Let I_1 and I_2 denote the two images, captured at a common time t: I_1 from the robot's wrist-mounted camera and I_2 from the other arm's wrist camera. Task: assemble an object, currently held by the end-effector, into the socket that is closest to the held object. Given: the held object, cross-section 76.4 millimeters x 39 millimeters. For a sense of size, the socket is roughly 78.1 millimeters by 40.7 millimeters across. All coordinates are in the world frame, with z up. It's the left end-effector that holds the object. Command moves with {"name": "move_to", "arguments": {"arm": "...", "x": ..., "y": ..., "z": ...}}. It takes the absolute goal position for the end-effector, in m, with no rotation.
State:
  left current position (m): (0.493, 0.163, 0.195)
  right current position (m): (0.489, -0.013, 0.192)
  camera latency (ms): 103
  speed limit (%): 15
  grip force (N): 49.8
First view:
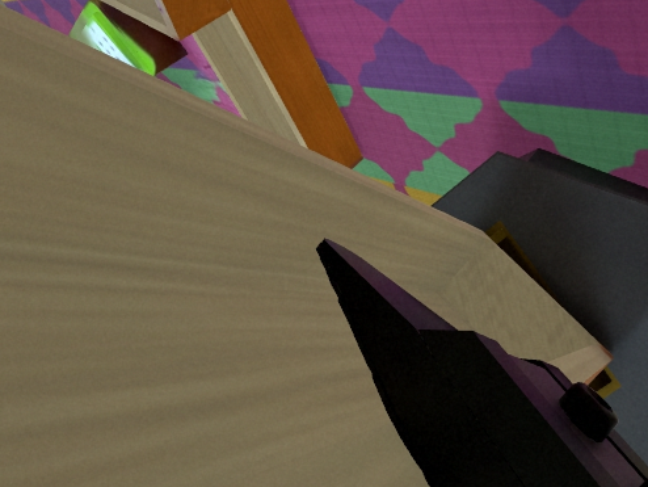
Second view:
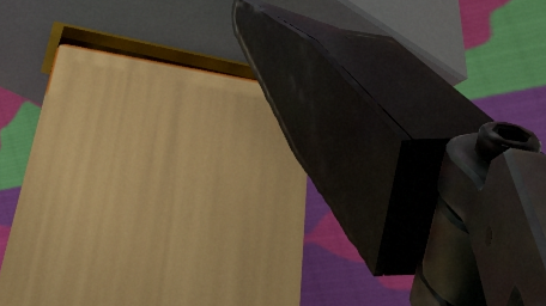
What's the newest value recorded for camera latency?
103 ms
